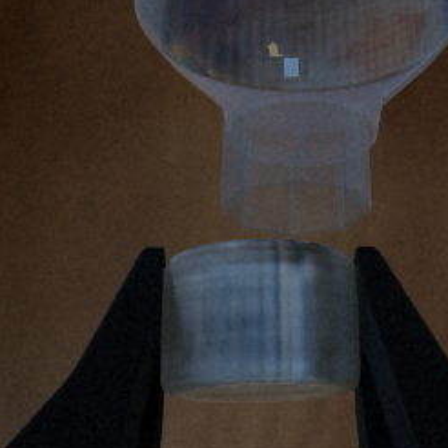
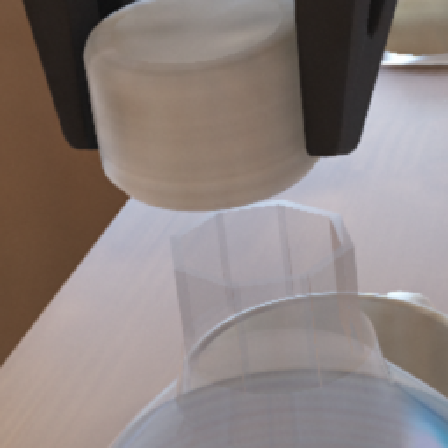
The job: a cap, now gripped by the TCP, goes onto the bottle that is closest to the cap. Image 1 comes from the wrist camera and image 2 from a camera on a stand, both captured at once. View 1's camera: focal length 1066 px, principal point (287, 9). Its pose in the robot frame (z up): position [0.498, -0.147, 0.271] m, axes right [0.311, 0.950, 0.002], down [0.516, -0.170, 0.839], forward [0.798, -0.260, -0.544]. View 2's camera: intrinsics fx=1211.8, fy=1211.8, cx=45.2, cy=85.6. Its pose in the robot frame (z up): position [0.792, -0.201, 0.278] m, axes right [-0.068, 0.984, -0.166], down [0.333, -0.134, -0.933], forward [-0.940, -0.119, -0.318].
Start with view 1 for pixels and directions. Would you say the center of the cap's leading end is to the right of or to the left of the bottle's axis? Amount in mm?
5.7 mm left

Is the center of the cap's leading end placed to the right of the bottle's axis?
no

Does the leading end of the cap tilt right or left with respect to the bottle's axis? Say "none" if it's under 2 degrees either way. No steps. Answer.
none

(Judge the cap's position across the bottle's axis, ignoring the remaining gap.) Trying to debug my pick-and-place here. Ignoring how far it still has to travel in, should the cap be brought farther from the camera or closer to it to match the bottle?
Farther

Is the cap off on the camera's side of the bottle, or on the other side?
the camera's side

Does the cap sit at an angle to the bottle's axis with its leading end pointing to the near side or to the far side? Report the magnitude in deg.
7 degrees to the near side

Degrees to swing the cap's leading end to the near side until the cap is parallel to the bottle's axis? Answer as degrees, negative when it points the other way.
-7

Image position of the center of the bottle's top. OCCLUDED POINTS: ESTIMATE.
(296, 210)

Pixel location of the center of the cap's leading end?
(259, 258)

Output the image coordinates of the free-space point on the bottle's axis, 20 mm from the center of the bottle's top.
(297, 336)

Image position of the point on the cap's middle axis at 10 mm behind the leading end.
(260, 326)

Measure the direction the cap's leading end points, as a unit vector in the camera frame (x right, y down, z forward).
[-0.02, -0.90, 0.44]

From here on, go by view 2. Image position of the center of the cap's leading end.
(215, 158)

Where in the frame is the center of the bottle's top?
(258, 240)

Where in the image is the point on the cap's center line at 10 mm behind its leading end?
(205, 90)

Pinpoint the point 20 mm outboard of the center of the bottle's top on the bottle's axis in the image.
(240, 95)

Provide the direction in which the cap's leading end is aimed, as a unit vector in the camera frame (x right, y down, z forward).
[0.19, 0.88, 0.43]

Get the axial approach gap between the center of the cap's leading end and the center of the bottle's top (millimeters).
9.6

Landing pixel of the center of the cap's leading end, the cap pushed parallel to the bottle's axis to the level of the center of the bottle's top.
(223, 223)

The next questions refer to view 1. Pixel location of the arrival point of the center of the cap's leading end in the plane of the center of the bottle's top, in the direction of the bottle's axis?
(259, 199)

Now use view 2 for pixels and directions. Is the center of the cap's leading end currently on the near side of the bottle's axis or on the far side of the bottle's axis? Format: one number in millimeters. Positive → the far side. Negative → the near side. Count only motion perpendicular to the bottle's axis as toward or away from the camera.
6.0

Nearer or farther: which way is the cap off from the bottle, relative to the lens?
Farther
